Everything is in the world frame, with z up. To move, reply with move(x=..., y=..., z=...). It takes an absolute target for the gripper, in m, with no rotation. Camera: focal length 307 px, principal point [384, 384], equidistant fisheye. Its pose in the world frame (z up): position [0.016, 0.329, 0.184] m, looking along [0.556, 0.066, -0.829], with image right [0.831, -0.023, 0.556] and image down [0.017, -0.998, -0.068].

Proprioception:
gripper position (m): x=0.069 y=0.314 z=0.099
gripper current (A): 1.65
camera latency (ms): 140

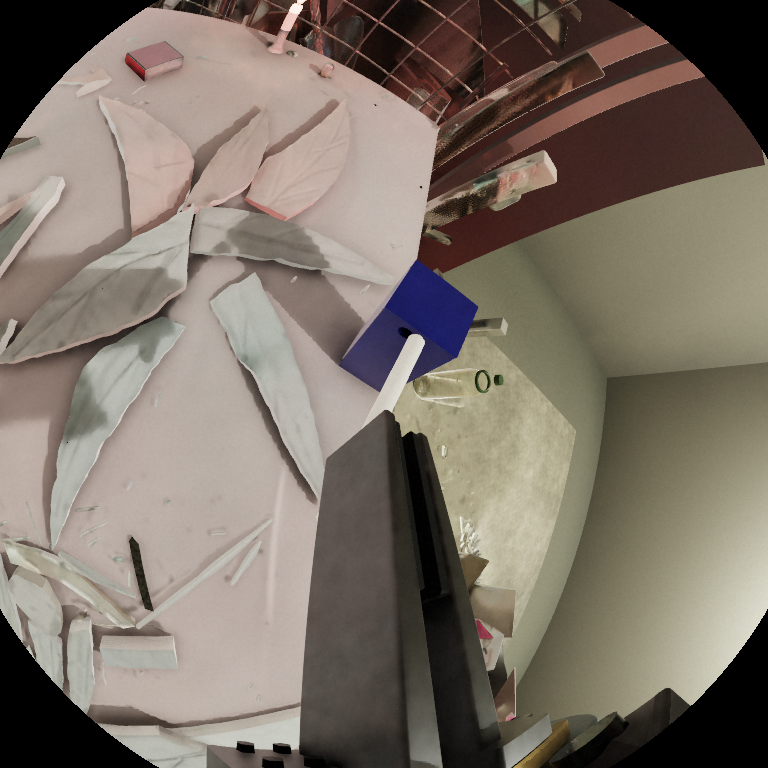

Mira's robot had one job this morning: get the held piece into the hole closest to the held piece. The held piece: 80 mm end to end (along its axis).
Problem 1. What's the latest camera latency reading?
140 ms

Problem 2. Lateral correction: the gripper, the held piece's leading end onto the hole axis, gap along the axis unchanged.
move(x=0.068, y=0.314, z=0.088)
